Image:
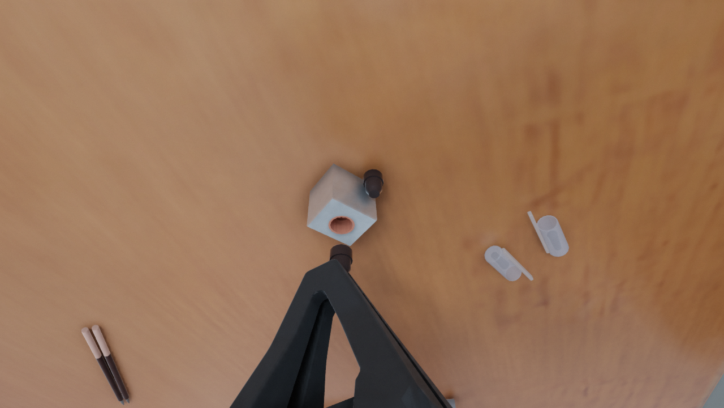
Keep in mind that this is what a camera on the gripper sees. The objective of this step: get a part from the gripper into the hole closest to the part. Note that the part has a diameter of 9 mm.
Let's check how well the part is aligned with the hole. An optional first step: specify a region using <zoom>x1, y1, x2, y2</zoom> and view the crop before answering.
<zoom>290, 190, 390, 290</zoom>
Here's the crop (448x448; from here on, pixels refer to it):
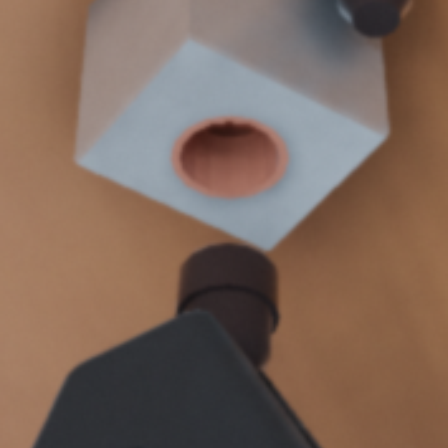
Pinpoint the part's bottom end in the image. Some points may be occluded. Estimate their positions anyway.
[228, 269]
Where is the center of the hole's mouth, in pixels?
[229, 158]
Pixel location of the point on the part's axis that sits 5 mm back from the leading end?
[227, 312]
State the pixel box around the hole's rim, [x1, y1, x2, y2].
[180, 123, 279, 192]
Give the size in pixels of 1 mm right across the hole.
10.3
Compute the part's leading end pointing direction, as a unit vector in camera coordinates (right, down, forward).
[-0.02, -0.69, 0.73]
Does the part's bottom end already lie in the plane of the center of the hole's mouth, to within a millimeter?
No
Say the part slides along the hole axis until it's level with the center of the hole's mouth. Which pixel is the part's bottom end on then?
[229, 139]
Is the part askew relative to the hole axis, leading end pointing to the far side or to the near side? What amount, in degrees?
Near side, 0.8 degrees
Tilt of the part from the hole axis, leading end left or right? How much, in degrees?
Right, 0.6 degrees
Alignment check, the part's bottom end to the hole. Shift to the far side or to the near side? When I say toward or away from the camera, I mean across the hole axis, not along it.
Far side
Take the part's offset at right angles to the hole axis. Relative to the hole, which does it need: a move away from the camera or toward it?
away
